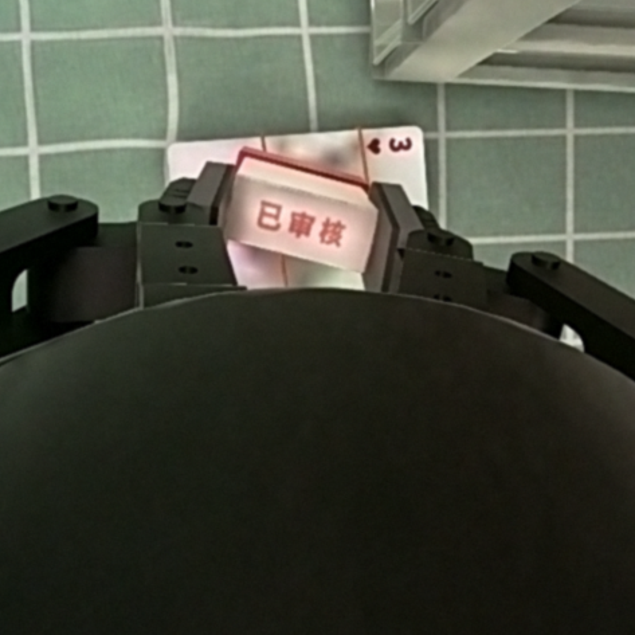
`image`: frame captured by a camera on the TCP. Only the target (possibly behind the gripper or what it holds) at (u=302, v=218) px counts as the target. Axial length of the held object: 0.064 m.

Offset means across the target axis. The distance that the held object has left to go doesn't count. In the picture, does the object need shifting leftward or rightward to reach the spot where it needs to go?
It needs shifting rightward.

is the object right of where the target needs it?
no

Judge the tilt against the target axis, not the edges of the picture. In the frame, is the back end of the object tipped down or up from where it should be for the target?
down

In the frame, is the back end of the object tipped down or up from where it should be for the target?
down

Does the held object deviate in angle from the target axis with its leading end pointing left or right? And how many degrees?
Right, 1 degree

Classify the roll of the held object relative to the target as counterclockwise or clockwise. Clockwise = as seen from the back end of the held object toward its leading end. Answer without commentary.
Clockwise

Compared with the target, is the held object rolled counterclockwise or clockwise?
Clockwise

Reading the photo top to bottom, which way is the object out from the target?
Toward the top

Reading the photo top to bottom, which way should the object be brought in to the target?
Toward the bottom

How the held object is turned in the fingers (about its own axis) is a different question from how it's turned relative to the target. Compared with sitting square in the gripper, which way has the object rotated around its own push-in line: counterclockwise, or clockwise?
It has rotated clockwise, by 8 degrees.

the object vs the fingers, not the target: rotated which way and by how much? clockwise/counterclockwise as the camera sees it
clockwise, 8°

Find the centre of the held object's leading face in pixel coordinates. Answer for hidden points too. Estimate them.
(295, 189)

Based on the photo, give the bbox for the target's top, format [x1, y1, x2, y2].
[165, 121, 434, 316]

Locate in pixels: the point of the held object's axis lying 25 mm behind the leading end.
(297, 200)

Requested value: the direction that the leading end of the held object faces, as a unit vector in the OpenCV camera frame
[-0.03, -0.19, 0.98]

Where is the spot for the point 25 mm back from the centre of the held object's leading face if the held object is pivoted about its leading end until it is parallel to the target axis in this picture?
(299, 188)

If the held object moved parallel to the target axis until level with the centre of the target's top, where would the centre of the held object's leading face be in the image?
(293, 189)

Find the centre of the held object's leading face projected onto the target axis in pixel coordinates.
(305, 220)
